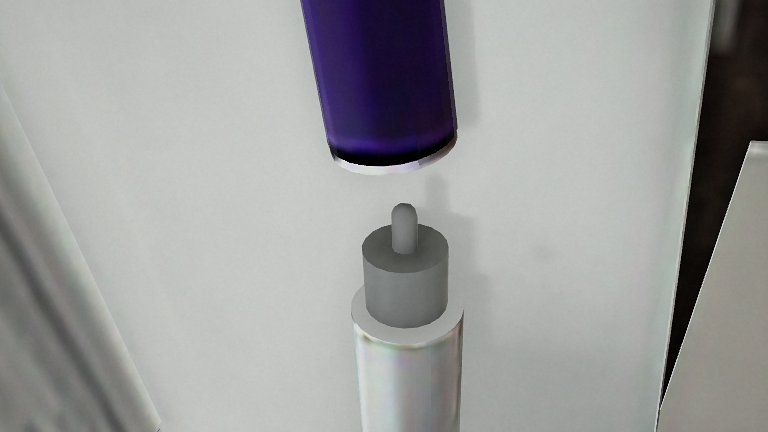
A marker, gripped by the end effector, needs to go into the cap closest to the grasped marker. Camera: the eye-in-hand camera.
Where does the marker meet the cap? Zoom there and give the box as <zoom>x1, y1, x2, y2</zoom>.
<zoom>180, 50, 550, 420</zoom>
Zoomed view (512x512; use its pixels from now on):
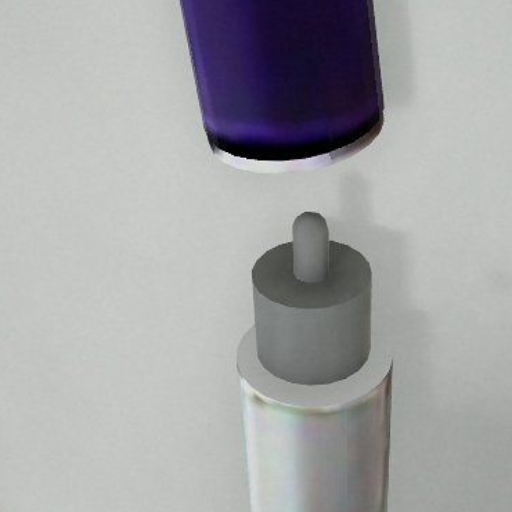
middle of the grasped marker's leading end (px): [309, 213]
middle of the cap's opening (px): [295, 125]
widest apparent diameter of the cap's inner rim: 147 px
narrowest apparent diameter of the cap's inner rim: 72 px
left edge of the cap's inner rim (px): [221, 136]
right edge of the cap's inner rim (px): [369, 114]
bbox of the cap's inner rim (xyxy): [222, 90, 369, 165]
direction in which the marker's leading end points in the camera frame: [-0.04, -0.84, -0.54]
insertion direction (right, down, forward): [-0.14, -0.81, -0.57]
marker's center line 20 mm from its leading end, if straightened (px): [337, 404]
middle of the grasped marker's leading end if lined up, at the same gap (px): [306, 200]
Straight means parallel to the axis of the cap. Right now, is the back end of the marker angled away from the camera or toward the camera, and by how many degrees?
Toward the camera, 1.9 degrees
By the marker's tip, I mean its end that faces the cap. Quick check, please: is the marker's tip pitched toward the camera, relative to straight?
No
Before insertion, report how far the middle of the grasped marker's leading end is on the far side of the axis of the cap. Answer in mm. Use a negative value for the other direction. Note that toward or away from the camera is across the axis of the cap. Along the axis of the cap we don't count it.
-2
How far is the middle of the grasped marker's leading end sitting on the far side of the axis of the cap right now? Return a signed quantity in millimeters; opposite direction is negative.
-2
